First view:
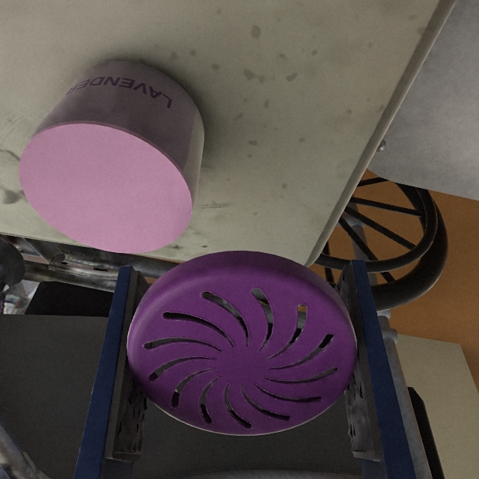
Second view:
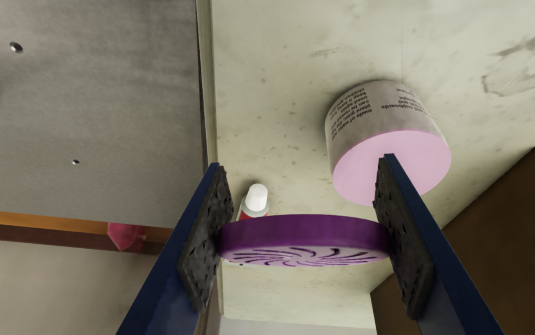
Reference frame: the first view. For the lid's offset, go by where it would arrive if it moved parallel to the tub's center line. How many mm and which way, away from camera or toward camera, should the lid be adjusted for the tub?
2.7 mm toward the camera.
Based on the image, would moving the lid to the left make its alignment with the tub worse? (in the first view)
No
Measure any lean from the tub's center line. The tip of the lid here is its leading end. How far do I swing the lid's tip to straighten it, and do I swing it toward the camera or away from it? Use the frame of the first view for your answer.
18°, toward the camera
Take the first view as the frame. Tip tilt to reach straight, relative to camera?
18° toward the camera.
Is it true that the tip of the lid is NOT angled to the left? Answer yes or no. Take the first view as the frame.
yes
